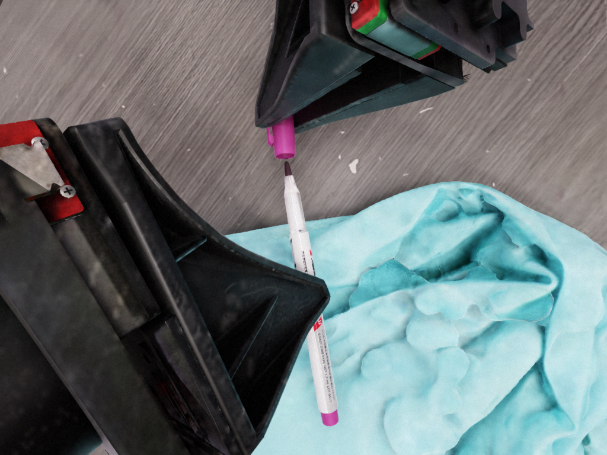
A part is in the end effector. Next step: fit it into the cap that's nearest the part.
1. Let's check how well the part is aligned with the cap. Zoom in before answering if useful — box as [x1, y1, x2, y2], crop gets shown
[240, 140, 340, 240]
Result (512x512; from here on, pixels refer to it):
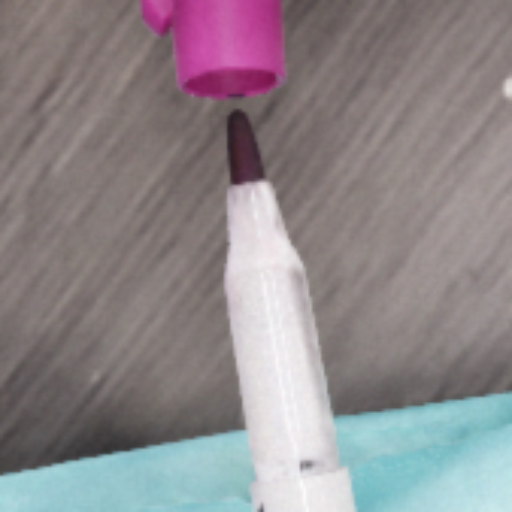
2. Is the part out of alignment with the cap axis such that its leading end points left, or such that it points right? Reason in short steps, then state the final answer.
Leading end at (236, 110)
30 mm back along its center line: (287, 410)
If it were straight, that would be at (260, 413)
The difference has a component of 27.4 px right
At about 10.18 px/mm, that's 27.4 / 10.18 = 2.7 mm
Its back end leans asin(2.7 / 30) = 5° that way, so its leading end points left
So: left
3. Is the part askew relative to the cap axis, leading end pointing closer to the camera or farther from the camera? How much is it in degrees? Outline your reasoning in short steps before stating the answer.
If it were straight, the part would be seen about 75° from end-on
It's seen about 81° from end-on
Its back end leans 81 - 75 = 6° farther from the camera, so its leading end points closer to the camera
So: 6° closer
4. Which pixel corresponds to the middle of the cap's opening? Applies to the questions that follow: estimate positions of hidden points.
(231, 84)
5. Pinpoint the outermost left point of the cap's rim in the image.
(185, 87)
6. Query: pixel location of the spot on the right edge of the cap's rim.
(277, 80)
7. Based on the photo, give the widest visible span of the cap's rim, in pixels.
91
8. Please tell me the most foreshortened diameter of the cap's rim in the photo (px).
26
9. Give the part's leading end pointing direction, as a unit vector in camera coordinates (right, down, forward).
[-0.17, -0.98, -0.05]
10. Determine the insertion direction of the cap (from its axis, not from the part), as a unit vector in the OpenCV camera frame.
[-0.08, -1.00, 0.05]
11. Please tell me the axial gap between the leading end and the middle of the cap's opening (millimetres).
2.7
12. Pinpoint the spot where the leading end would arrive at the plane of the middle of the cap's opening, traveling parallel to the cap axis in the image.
(234, 83)
